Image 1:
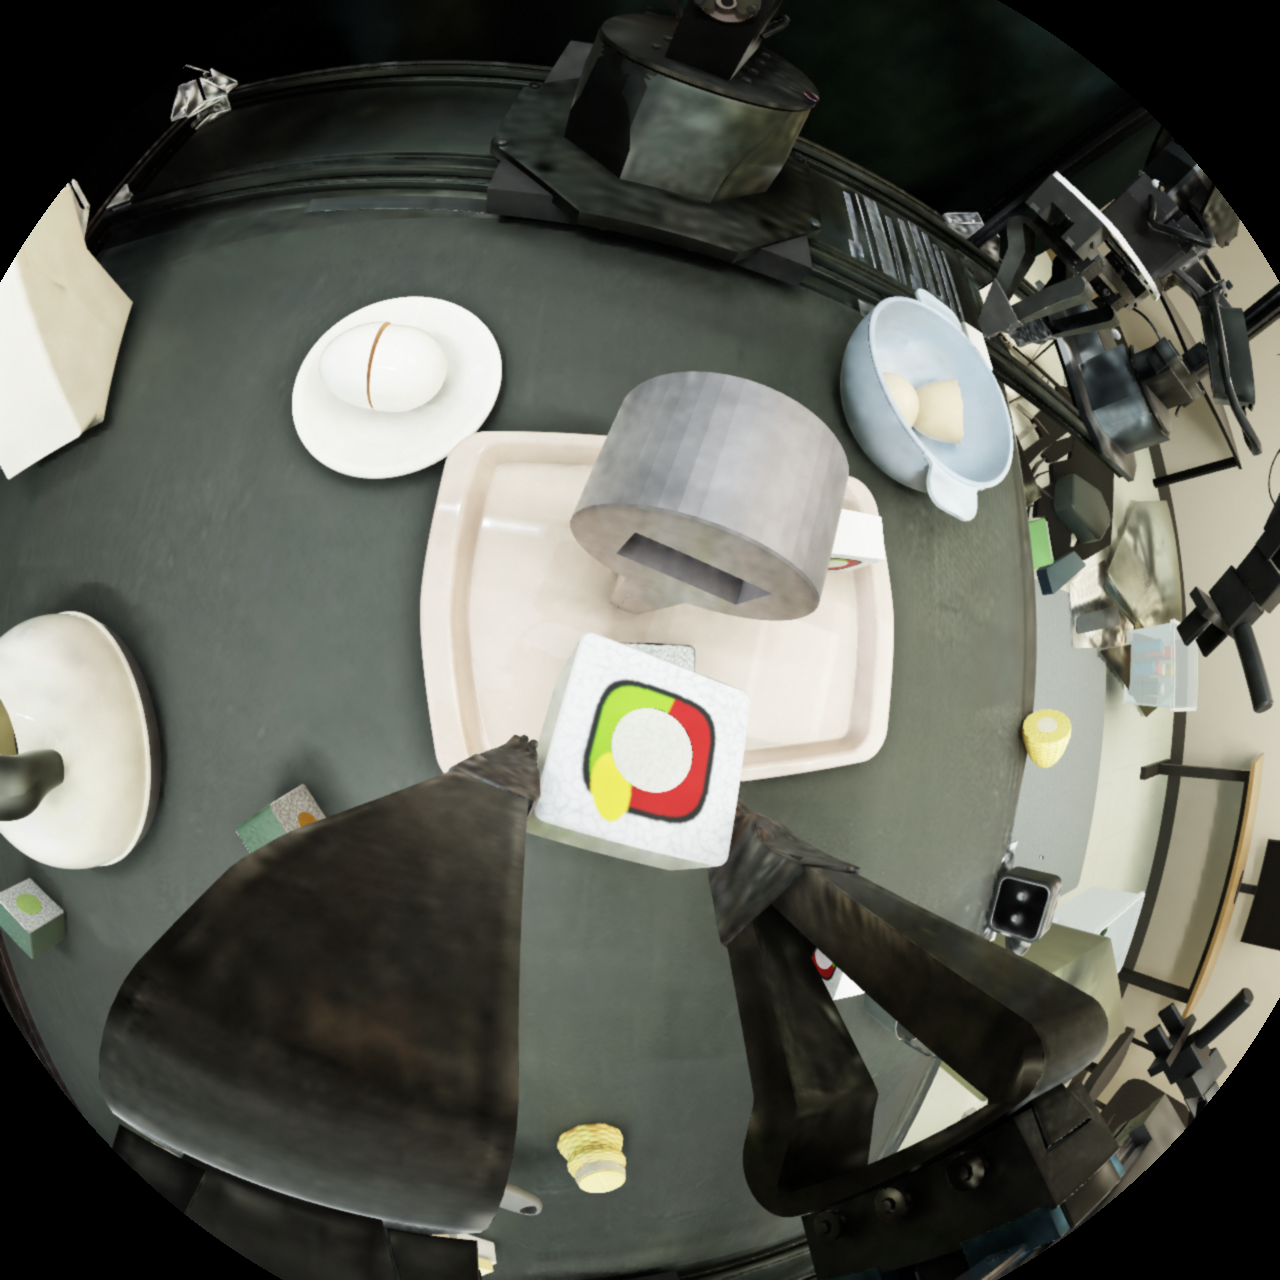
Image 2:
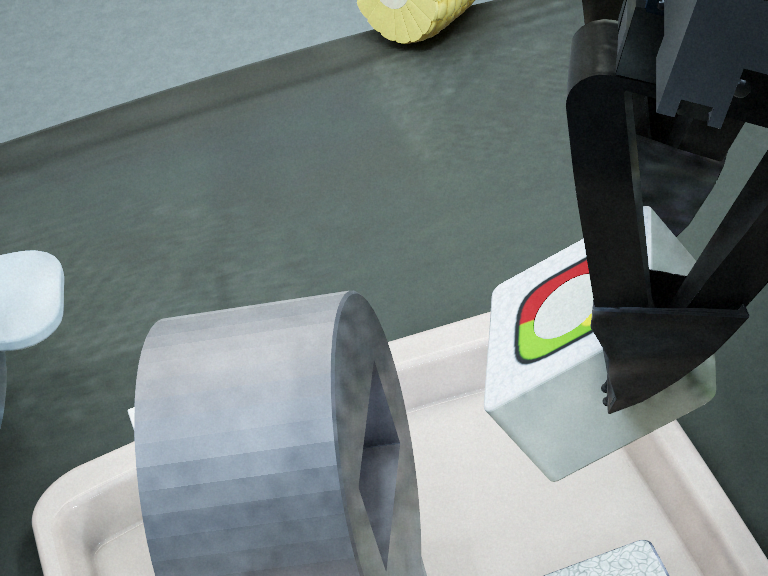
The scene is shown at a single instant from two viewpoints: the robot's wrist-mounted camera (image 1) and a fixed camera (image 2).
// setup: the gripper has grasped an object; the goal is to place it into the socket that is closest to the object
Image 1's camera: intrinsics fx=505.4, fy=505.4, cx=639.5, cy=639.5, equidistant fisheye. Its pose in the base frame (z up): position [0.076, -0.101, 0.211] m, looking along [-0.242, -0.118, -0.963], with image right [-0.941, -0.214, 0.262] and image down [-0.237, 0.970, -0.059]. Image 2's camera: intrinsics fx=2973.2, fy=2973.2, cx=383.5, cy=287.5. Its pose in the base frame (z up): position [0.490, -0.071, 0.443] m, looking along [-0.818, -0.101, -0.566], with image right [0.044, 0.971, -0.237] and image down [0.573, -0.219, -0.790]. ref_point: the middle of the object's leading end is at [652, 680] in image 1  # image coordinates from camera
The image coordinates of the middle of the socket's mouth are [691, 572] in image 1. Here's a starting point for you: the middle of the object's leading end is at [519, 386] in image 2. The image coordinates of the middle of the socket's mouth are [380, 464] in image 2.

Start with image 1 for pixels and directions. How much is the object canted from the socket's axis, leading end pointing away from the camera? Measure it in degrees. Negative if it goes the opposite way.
+23

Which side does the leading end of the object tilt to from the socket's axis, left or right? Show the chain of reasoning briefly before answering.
Leading end at [652, 680]
30 mm back along its center line: [622, 816]
If it were straight, that would be at [606, 811]
The difference has a component of 16.3 px right
At about 4.92 px/mm, that's 16.3 / 4.92 = 3.3 mm
Its back end leans asin(3.3 / 30) = 6° that way, so its leading end points left
Answer: left

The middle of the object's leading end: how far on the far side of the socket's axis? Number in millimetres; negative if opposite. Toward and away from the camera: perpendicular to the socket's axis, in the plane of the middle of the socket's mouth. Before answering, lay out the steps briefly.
Image 1: leading end at [652, 680], socket at [691, 572]
Image 2: leading end at [519, 386], socket at [380, 464]
Let g be the gap along the axis, d the offset away from image 1's camera, and s the offset to the right in image 1
s ≈ -0.4 mm
In image 1 it looks 24.6 mm out along the axis: 0.95 g + 0.3 d = 24.6
In image 2 it looks -11.0 mm across the axis (down is positive): 0.58 d - 0.82 s = -11.0
Solving: g = 32.1 mm, d = -19.5 mm
Answer: -19.5

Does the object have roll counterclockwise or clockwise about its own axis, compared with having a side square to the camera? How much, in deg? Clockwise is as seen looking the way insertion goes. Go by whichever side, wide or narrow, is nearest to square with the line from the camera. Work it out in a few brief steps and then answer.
Across its leading end, its midline runs from [571, 651] to [726, 707]
Square to the camera, that would run from [568, 662] to [735, 698]
So it's rolled about 17° clockwise
Answer: clockwise, 17 deg
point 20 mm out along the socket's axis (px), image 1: [667, 642]
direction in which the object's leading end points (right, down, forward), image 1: [0.20, -0.83, 0.52]
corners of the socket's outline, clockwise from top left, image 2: [373, 359], [400, 443], [386, 573], [358, 487]
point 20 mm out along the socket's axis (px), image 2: [479, 450]
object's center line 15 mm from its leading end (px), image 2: [584, 351]
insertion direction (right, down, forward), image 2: [-0.97, 0.15, 0.20]
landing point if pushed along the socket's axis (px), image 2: [354, 409]
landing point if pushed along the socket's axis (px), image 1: [698, 547]

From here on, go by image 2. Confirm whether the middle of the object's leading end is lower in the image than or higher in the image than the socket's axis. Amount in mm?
higher, 11.2 mm

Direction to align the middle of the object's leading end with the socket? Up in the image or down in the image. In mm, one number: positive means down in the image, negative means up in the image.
+11.2
